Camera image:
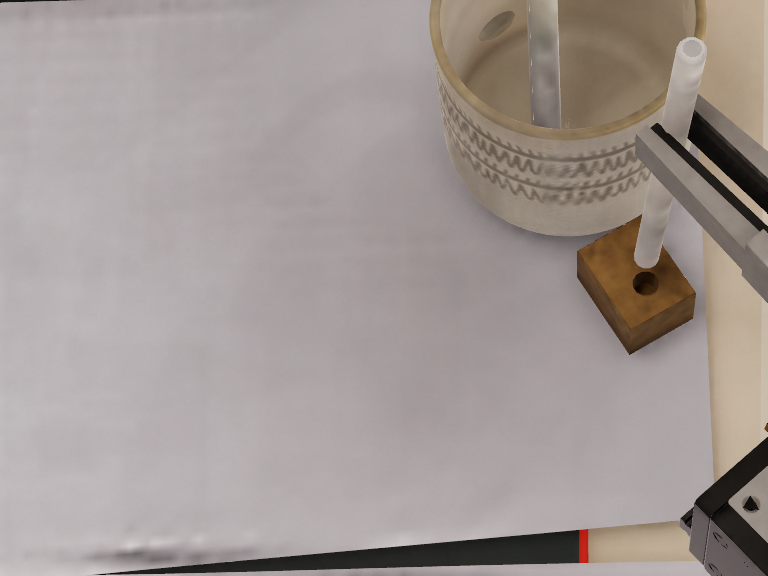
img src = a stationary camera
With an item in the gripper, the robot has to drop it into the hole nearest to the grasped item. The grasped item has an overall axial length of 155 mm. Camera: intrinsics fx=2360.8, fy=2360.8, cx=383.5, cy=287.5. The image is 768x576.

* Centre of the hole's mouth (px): (645,283)
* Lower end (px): (646,258)
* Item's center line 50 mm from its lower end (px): (658,200)
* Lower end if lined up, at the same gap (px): (646,266)
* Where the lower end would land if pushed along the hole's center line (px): (644,275)
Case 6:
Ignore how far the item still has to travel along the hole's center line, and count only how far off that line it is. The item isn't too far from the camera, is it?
Yes, it is.
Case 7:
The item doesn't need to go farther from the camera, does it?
No, it doesn't.
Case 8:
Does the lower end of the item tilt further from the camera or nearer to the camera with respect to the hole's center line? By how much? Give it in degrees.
Further, 2.6 degrees
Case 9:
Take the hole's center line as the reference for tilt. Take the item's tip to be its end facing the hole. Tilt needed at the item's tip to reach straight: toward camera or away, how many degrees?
Toward, 2.6°
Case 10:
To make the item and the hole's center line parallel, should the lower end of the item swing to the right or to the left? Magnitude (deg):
Right, 3.1 degrees
